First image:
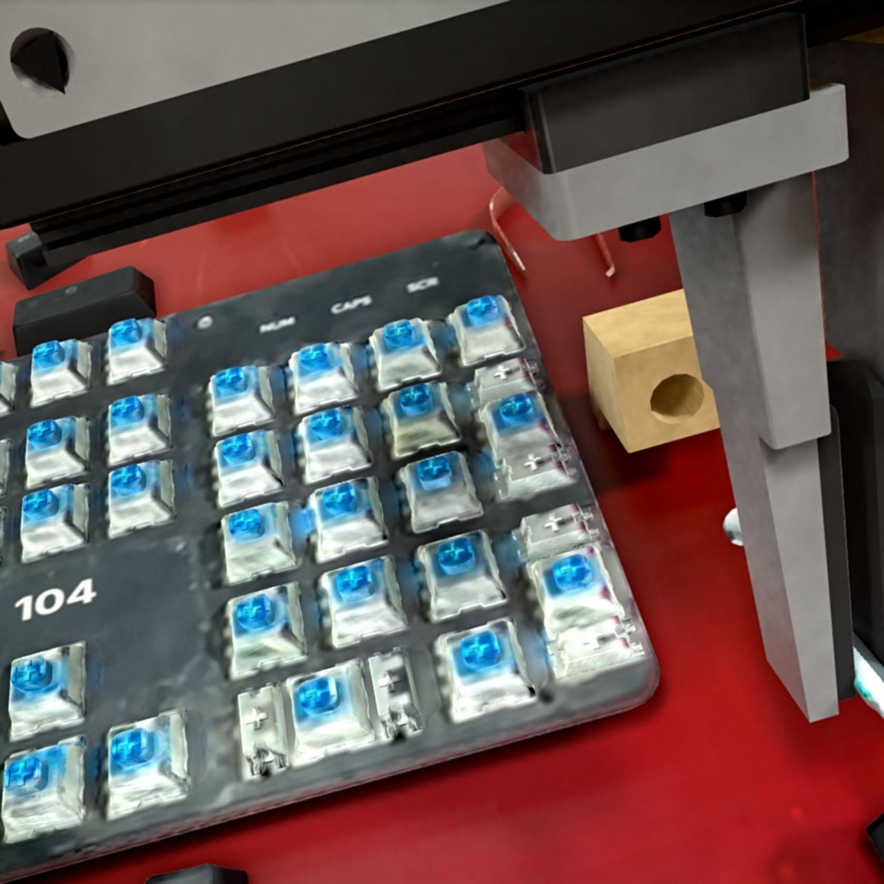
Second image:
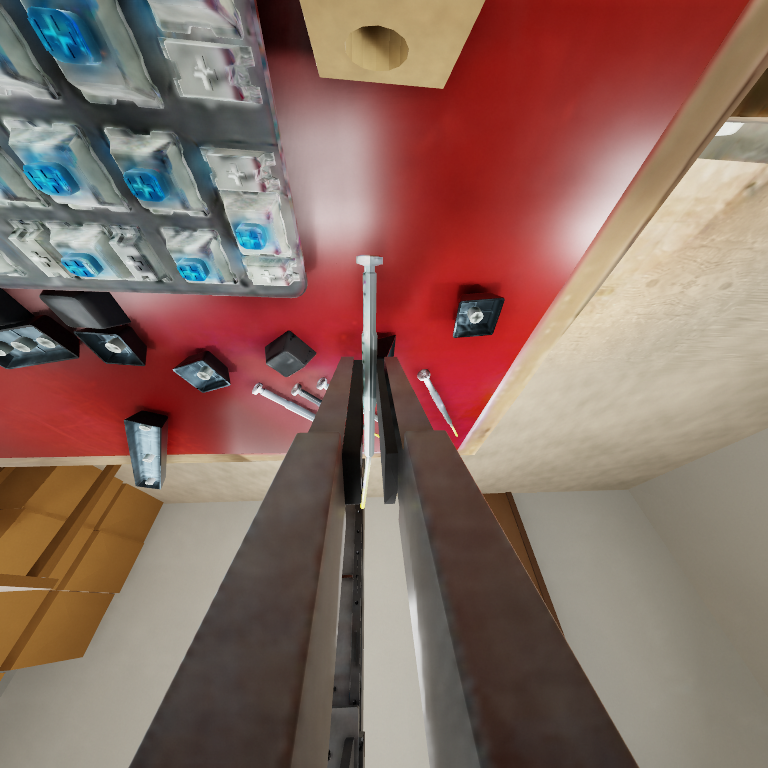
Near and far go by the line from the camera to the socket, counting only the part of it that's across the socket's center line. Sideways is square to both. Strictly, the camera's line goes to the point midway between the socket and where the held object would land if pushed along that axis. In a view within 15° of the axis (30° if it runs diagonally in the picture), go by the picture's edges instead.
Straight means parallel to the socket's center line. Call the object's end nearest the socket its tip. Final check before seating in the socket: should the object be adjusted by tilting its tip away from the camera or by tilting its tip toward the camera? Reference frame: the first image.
It should be adjusted by tilting its tip 3° toward the camera.
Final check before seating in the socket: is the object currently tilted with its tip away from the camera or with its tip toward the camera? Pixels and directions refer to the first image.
It is tilted with its tip 3° away from the camera.
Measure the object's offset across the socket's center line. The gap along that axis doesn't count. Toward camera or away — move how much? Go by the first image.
8 mm toward the camera.
